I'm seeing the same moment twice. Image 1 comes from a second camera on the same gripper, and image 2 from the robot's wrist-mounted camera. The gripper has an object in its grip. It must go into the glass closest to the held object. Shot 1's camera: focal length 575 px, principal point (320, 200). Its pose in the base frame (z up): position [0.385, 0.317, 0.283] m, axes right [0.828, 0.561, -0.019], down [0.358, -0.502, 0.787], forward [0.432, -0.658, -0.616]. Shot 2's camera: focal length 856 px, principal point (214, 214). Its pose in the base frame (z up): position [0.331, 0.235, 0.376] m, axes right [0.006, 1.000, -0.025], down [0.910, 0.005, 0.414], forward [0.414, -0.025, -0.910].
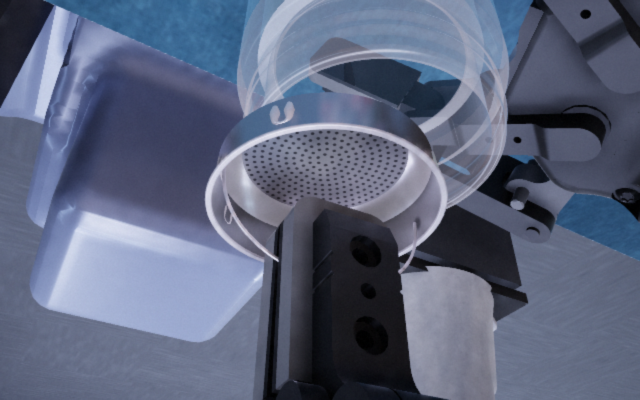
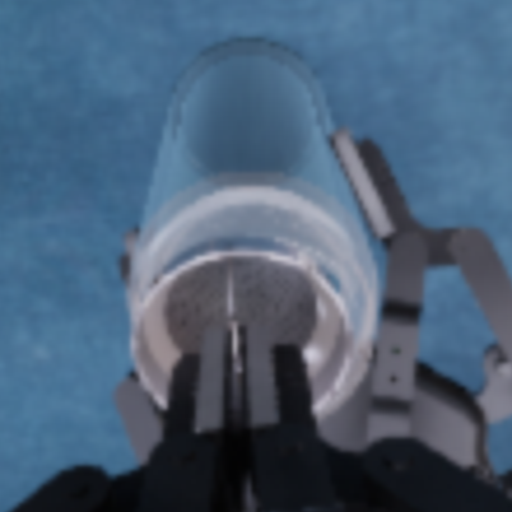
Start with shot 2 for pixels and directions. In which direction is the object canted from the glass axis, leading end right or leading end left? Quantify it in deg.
Left, 1°

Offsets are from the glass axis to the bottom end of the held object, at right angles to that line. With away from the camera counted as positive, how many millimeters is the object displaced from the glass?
-12.0 mm

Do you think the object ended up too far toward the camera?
Yes

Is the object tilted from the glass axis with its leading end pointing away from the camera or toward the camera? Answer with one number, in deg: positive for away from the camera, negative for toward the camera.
-1

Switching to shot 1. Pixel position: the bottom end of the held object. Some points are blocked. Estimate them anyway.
(325, 159)

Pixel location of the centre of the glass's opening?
(374, 153)

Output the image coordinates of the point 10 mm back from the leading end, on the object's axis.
(325, 193)

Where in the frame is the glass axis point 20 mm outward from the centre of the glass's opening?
(377, 221)

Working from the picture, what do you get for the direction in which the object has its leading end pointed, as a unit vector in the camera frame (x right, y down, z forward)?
[-0.01, -0.79, 0.62]

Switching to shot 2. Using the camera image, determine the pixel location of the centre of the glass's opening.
(253, 342)

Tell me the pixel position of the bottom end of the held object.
(241, 313)

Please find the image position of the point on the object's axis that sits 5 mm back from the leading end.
(241, 324)

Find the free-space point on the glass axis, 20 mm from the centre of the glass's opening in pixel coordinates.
(254, 389)

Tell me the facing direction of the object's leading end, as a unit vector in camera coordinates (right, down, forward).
[0.01, -0.44, 0.90]

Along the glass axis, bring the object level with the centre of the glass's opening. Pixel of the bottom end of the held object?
(241, 302)

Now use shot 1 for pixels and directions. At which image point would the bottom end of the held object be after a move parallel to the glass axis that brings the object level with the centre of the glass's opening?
(325, 141)
